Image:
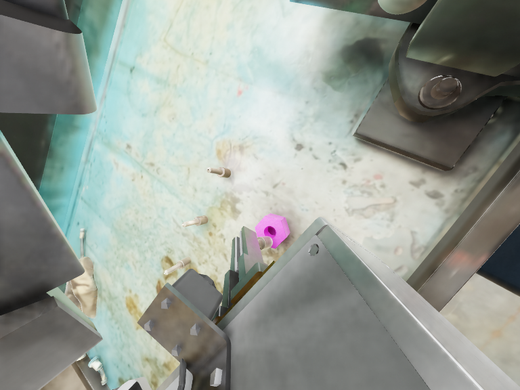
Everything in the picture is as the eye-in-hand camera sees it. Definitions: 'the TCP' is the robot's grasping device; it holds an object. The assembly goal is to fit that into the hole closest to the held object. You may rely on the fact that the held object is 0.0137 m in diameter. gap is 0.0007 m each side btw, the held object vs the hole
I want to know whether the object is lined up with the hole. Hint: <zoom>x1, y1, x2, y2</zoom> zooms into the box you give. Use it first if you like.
<zoom>230, 180, 330, 280</zoom>
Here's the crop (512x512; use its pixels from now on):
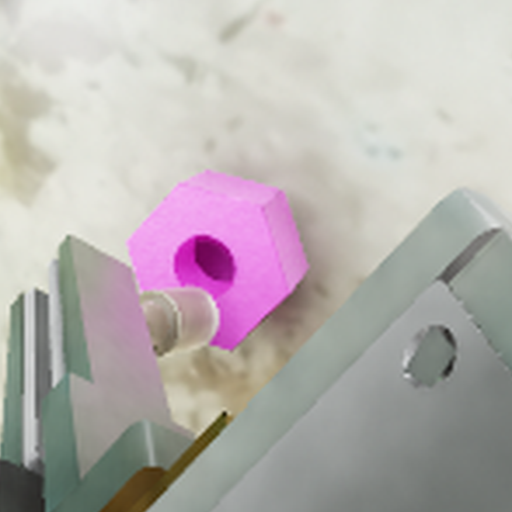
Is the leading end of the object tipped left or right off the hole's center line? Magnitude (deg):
12 deg right
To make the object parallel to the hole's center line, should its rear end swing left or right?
Right
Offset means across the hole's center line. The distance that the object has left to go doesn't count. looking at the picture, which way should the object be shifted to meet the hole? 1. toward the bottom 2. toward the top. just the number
2
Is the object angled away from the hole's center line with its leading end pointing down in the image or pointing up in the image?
Down
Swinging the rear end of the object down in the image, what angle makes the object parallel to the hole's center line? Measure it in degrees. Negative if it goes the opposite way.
11
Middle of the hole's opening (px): [204, 267]
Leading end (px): [192, 316]
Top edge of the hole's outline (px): [204, 234]
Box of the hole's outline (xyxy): [173, 235, 235, 298]
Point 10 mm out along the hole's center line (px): [191, 277]
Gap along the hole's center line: 5.7 mm
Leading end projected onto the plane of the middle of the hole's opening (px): [199, 309]
